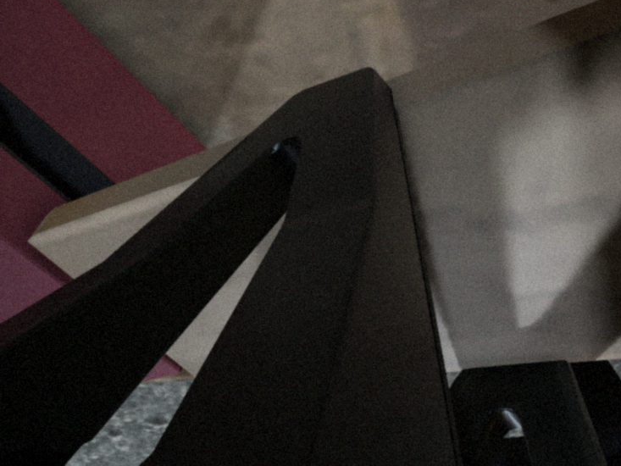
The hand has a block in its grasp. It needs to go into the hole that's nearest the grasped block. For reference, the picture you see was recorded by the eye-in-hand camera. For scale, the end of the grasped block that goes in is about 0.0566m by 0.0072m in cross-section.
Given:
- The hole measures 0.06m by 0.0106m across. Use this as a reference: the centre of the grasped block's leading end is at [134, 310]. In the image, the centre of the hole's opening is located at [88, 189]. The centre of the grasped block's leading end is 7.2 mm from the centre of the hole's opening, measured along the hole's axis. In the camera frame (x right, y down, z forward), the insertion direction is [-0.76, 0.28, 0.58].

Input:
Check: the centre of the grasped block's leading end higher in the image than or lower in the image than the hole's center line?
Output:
lower
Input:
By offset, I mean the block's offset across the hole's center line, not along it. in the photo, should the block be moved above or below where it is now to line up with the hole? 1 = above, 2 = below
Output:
1
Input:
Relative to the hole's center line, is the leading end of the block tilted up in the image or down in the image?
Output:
up
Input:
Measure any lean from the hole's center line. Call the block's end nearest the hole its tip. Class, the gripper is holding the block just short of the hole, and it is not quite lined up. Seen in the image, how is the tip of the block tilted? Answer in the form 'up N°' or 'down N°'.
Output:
up 5°
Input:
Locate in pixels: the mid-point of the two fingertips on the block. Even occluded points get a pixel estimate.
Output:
[449, 235]
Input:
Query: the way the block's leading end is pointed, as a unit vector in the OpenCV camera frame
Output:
[-0.80, 0.20, 0.56]
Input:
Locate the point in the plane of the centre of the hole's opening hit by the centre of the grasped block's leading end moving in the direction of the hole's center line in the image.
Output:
[115, 316]
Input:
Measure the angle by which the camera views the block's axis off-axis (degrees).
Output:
39 degrees
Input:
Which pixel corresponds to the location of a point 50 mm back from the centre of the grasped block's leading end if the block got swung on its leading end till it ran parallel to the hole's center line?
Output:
[306, 250]
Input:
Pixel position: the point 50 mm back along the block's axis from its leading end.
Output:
[318, 273]
